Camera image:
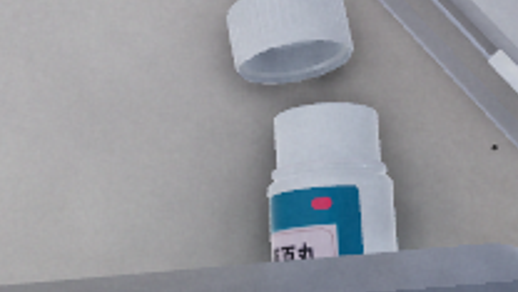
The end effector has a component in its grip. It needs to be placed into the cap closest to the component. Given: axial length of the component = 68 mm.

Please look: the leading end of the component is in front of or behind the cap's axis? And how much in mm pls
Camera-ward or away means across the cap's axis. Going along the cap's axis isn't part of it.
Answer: Can't tell exactly from this view: somewhere between 4.0 mm in front and 6.0 mm behind. A closer look or another angle would help.

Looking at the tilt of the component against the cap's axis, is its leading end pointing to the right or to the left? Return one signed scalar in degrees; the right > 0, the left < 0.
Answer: 7

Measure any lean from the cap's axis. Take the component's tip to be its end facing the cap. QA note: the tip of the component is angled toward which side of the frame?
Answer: Right

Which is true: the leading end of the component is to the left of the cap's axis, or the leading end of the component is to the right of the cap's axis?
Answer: right

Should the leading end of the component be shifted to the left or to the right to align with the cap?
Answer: left

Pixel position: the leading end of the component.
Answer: (325, 117)

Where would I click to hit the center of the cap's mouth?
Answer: (295, 63)

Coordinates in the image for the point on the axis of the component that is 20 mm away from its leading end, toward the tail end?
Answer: (330, 183)

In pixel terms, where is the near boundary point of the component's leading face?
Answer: (323, 103)

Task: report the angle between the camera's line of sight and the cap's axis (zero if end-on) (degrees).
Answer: 71

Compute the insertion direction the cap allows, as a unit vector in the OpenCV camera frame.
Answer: [-0.20, -0.97, 0.16]

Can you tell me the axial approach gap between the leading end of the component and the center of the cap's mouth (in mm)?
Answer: 18.0

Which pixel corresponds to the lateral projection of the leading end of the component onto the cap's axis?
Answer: (306, 120)

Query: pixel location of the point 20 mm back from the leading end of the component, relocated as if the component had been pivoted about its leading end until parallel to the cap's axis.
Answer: (338, 182)

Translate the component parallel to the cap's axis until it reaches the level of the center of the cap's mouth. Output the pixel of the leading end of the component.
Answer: (314, 61)

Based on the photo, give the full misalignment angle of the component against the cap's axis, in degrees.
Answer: 8

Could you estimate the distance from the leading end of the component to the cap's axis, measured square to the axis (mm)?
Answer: 6.0
